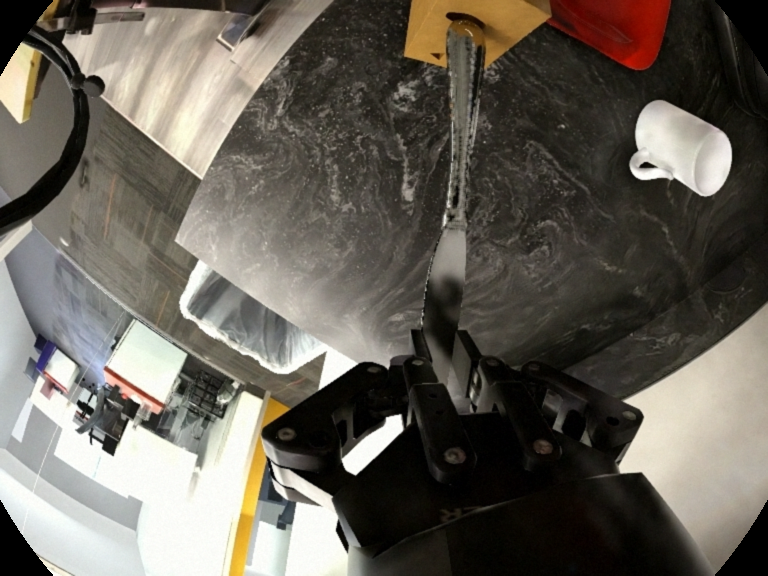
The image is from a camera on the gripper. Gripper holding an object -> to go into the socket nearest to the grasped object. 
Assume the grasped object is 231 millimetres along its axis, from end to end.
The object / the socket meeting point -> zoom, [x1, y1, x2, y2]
[380, 0, 540, 160]
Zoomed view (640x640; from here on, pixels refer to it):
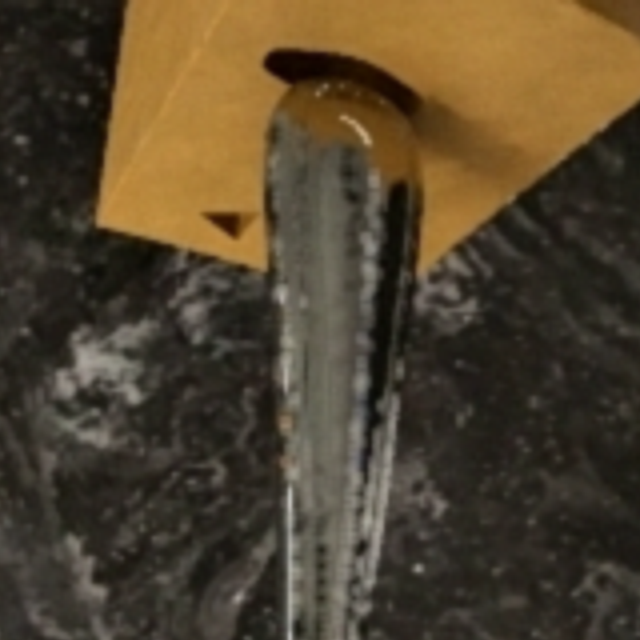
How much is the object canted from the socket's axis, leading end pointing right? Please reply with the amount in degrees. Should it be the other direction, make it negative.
-1
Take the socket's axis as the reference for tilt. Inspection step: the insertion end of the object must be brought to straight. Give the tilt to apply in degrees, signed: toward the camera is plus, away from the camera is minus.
-7°
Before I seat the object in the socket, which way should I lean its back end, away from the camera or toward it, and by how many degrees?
Toward the camera, by 7 degrees.
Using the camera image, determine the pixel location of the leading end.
x=345, y=84
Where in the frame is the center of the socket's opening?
x=344, y=82
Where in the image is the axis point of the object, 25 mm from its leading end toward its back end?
x=344, y=229
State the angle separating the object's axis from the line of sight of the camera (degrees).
55
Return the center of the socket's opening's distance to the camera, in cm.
18.7 cm
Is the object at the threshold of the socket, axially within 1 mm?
Yes
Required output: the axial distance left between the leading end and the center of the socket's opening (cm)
0.1
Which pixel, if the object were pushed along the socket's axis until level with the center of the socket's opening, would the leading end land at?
x=345, y=81
